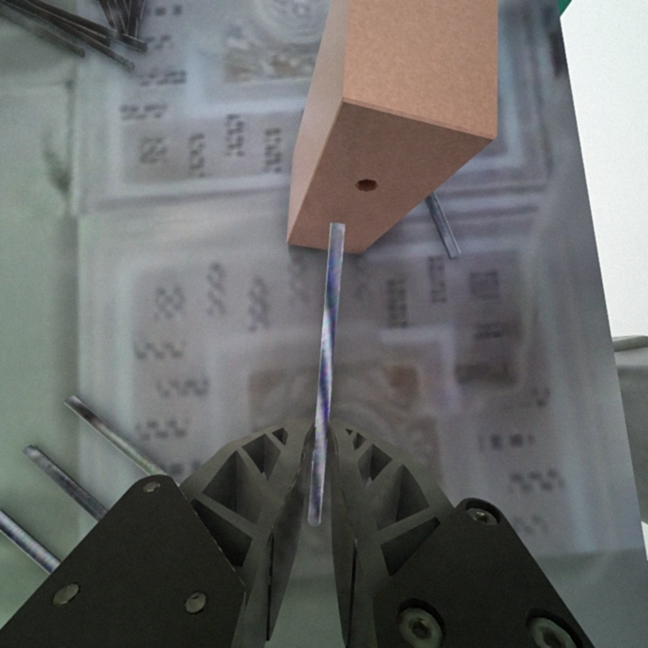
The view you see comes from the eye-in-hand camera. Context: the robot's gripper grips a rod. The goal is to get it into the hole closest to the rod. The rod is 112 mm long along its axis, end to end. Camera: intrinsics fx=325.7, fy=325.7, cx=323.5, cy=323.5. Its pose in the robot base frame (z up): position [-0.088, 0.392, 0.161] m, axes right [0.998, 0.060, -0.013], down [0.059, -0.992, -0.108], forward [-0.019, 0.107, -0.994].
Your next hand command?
Swing the rod's back end 17 deg towards the camera, pivoting on its leading end. Move the rod 8.4 mm right and 5.7 mm towards the camera. Then guide it straight in.

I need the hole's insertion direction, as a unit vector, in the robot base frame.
[0.00, 1.00, 0.00]

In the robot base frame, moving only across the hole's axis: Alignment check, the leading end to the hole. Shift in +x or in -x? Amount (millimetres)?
+x, 8.1 mm

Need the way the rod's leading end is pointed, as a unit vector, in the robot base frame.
[0.02, 0.96, 0.30]

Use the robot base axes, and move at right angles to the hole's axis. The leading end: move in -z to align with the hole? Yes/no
no

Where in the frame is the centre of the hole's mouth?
(366, 185)

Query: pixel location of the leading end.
(337, 223)

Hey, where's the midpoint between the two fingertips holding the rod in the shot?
(321, 429)

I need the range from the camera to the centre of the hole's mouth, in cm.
11.0 cm

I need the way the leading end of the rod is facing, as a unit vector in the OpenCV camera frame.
[0.07, -0.98, -0.19]

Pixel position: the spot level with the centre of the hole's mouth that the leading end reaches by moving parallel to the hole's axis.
(339, 194)

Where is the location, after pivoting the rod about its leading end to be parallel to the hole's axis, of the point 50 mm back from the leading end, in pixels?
(328, 379)

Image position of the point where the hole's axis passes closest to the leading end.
(365, 216)
